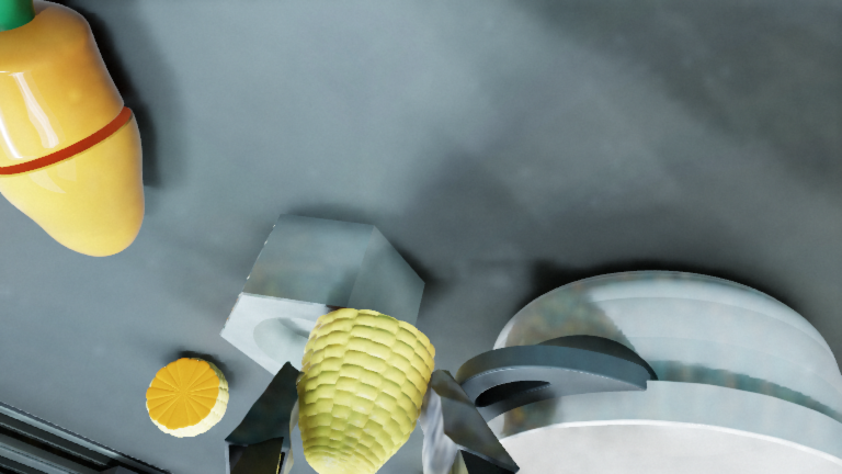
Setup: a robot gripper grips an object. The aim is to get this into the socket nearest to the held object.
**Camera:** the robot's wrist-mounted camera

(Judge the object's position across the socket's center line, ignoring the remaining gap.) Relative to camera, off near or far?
Near
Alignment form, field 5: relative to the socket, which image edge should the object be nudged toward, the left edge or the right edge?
Left edge
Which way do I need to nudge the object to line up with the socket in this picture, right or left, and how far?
Left, 18 mm
